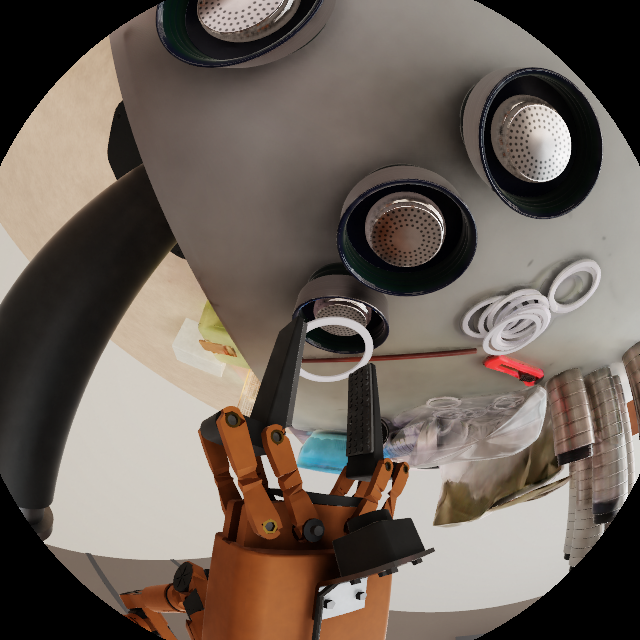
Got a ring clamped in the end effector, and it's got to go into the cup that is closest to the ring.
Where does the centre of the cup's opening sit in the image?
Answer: (339, 329)
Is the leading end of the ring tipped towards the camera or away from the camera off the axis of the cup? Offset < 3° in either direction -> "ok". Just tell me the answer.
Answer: away
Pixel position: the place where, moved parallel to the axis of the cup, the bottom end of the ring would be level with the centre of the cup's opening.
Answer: (333, 332)
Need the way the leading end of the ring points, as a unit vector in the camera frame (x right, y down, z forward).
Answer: [-0.08, -0.59, 0.81]
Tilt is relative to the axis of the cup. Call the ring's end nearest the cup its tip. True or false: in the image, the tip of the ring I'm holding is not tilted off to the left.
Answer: False
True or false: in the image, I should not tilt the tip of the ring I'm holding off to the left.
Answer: True
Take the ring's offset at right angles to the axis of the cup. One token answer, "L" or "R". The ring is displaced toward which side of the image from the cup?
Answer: L
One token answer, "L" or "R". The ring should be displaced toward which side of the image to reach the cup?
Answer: R
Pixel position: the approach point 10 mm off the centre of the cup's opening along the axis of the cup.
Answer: (337, 342)
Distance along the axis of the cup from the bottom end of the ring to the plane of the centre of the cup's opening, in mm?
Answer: 16.1 mm
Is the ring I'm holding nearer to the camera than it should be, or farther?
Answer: It's farther than it should be.
